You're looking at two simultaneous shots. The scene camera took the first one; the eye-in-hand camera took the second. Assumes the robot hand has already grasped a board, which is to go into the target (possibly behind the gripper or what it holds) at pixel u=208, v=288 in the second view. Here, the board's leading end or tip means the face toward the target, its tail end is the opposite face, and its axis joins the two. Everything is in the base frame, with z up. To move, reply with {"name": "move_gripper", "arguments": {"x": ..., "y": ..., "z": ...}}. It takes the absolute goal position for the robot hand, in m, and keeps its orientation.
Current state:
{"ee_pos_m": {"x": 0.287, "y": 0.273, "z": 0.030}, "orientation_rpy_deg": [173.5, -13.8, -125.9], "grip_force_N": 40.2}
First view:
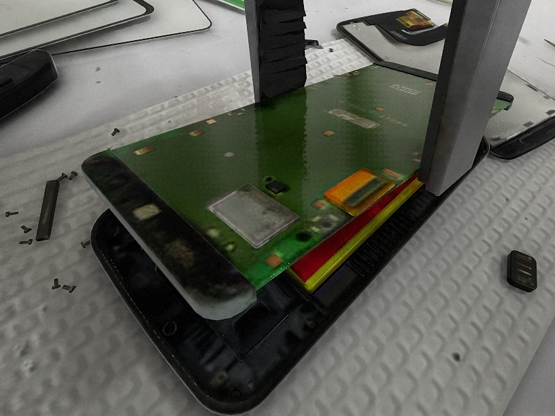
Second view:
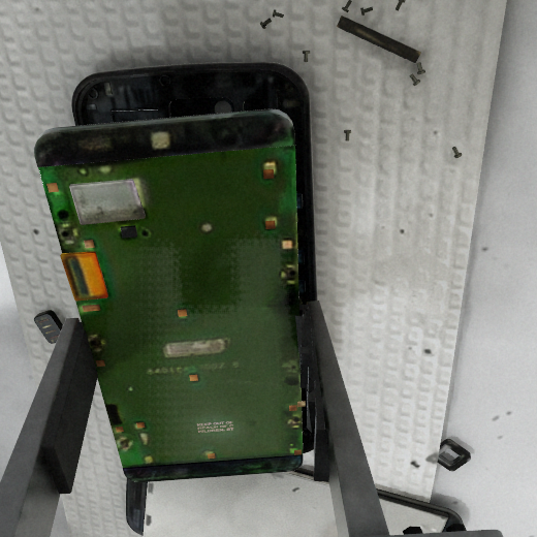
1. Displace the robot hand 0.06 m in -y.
{"name": "move_gripper", "arguments": {"x": 0.287, "y": 0.213, "z": 0.030}}
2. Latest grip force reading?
40.2 N
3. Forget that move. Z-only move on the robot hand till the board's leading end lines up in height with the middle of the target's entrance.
{"name": "move_gripper", "arguments": {"x": 0.287, "y": 0.273, "z": 0.011}}
